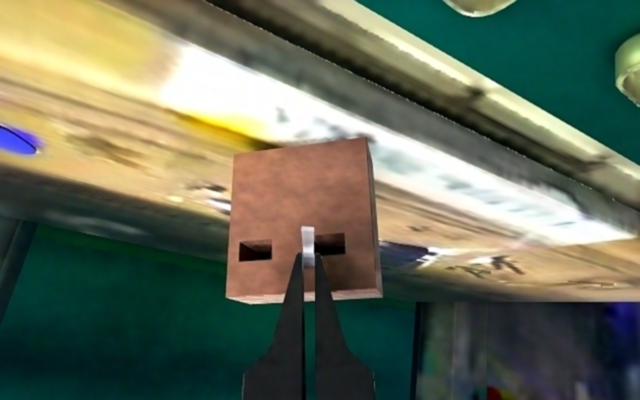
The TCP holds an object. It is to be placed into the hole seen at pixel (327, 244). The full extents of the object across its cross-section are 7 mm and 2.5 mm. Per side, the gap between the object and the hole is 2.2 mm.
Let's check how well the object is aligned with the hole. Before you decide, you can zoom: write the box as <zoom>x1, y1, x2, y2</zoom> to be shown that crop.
<zoom>240, 180, 390, 330</zoom>
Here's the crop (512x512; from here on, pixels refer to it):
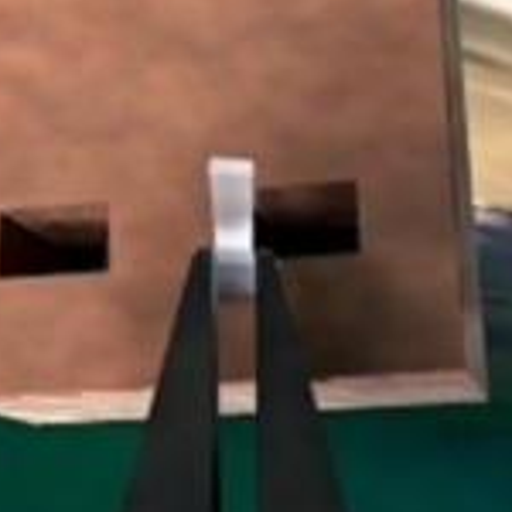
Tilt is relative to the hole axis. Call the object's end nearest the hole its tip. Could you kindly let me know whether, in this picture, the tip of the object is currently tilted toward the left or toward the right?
The tip is tilted toward the left.
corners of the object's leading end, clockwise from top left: [197, 274], [276, 279], [274, 307], [195, 302]
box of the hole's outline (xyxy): [237, 179, 360, 261]
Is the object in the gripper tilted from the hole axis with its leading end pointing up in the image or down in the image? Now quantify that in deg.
5.4° down
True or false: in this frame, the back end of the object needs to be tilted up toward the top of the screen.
False
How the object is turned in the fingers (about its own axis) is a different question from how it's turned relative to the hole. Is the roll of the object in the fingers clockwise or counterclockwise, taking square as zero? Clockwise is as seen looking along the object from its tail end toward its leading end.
clockwise
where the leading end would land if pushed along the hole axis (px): [248, 300]
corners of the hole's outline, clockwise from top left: [237, 189], [356, 179], [360, 252], [238, 261]
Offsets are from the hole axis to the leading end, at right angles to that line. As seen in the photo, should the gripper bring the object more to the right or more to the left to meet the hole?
It should bring it more to the right.
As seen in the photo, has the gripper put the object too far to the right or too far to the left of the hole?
It has put it too far to the left.
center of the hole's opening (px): [297, 220]
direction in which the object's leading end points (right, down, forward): [-0.01, 0.43, 0.90]
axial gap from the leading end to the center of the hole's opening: 4.4 mm
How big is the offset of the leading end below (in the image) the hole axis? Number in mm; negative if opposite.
7.2
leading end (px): [236, 290]
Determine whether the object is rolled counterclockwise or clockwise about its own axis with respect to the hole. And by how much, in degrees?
4.5° clockwise
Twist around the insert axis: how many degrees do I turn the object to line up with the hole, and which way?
4.5°, counterclockwise
